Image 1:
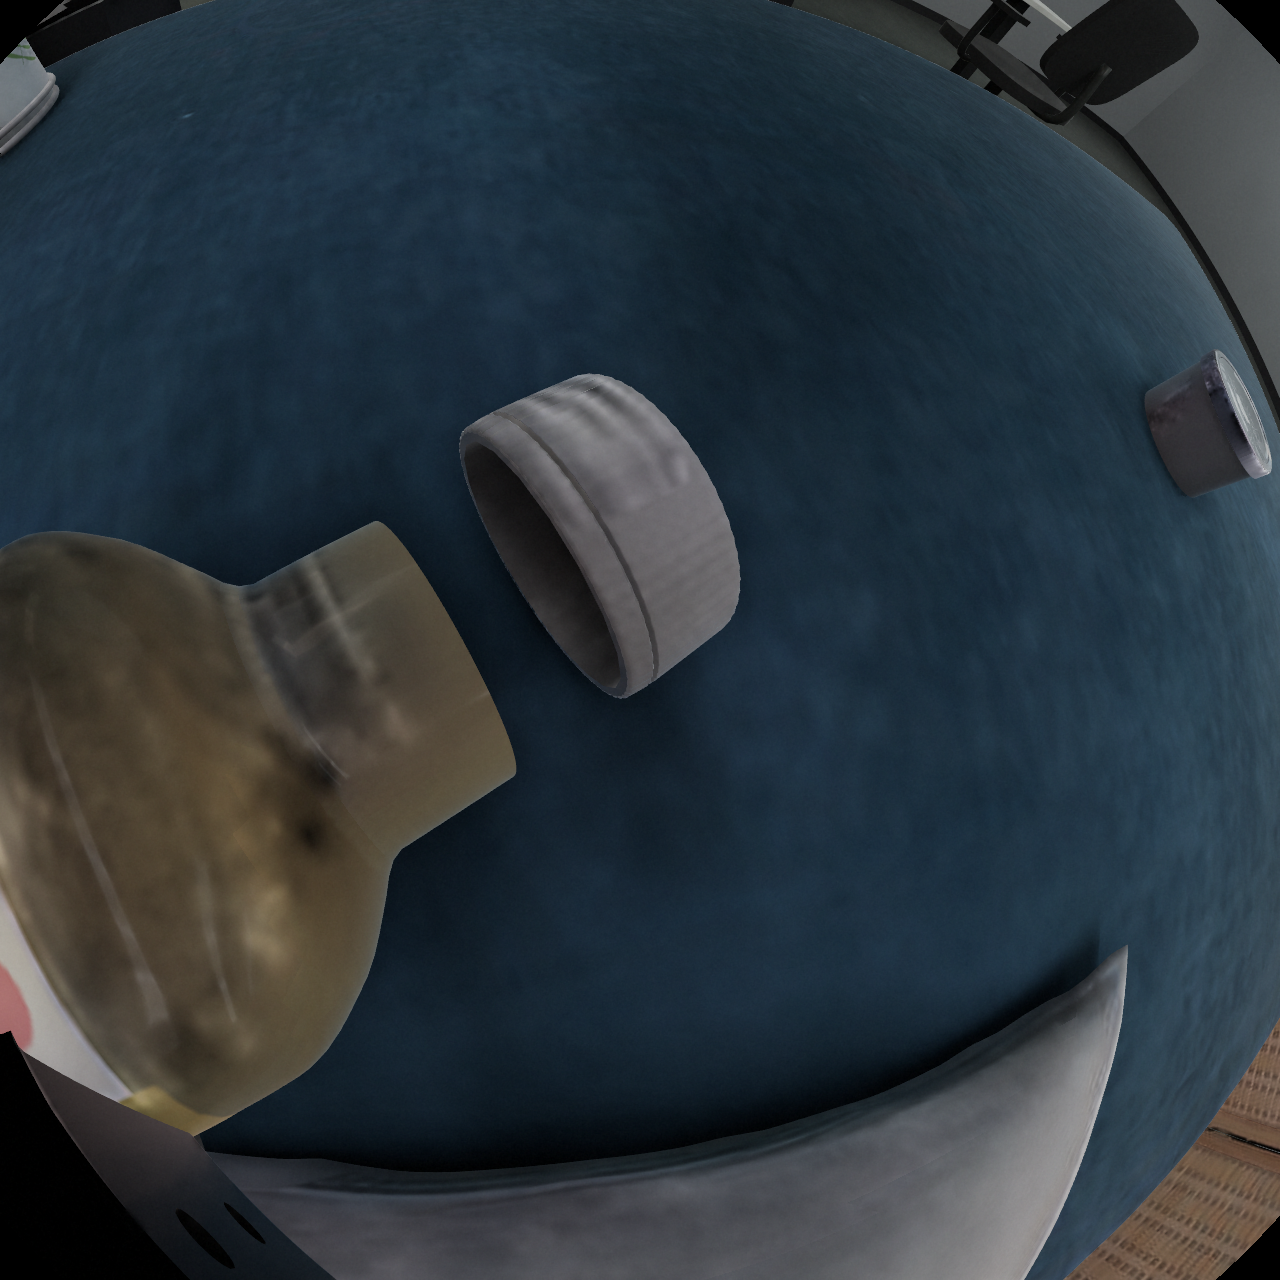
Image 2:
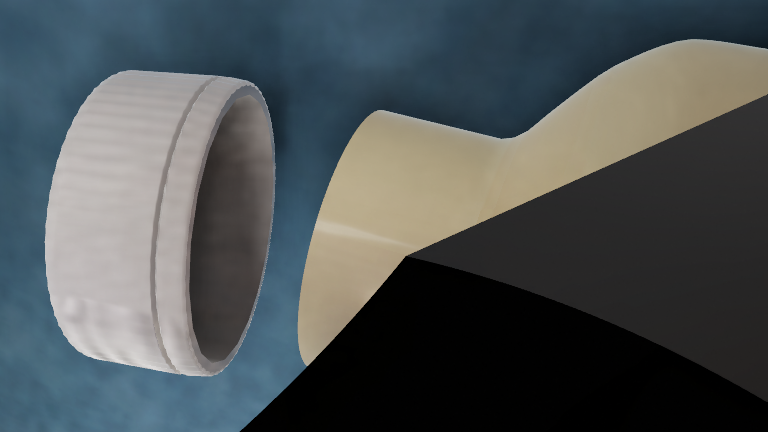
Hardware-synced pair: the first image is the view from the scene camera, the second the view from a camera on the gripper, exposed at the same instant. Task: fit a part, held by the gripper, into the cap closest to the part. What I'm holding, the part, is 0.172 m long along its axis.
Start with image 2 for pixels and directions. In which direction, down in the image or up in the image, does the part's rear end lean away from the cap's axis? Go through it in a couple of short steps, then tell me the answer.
Leading end at [351, 239]
10 mm back along its center line: [424, 260]
If it were straight, that would be at [427, 249]
The difference has a component of 11.2 px down in the image
At about 7.73 px/mm, that's 11.2 / 7.73 = 1.4 mm
Its rear end leans asin(1.4 / 10) = 8° that way, so its leading end points up in the image
Final answer: down
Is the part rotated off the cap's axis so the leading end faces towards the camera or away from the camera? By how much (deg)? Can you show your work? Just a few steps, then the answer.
If it were straight, the part would be seen about 81° from end-on
It's seen about 75° from end-on
Its rear end leans 81 - 75 = 6° towards the camera, so its leading end points away from the camera
Final answer: 6° away
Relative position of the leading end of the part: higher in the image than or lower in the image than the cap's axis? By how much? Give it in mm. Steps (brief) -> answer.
Leading end at [351, 239], cap at [236, 229]
Gap along the axis ≈ 16.6 mm
Pushed straight in, it lands at [230, 224]
Its miss has a component of 3.4 px up in the image
Scale that way ≈ 7.38 px/mm
Offset = 3.4 / 7.38 = 0.5 mm
Final answer: 0.5 mm higher
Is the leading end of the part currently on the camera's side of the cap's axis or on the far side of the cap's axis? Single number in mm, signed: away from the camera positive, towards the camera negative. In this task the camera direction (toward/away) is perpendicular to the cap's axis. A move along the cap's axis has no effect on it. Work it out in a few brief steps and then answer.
Image 2: leading end at [351, 239], cap at [236, 229]
Image 1: leading end at [435, 653], cap at [535, 568]
Let g be the gap along the axis, d the offset away from image 2's camera, and s the offset downward in image 2
s ≈ -0.5 mm
In image 2 it looks 15.0 mm out along the axis: 0.96 g + 0.28 d = 15.0
In image 1 it looks 2.2 mm across the axis (down is positive): -0.53 d - 0.85 s = 2.2
Solving: g = 16.6 mm, d = -3.3 mm
Final answer: -3.3
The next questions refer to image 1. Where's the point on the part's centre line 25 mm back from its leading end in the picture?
[259, 758]
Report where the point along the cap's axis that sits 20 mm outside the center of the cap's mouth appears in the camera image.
[403, 652]
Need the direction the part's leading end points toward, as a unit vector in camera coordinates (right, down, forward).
[0.76, -0.47, 0.45]
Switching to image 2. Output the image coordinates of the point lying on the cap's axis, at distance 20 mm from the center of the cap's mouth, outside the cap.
[380, 246]
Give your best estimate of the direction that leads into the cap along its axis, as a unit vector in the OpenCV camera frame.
[-0.99, -0.12, 0.12]
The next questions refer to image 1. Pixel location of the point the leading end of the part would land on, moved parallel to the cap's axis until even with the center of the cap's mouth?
[548, 581]
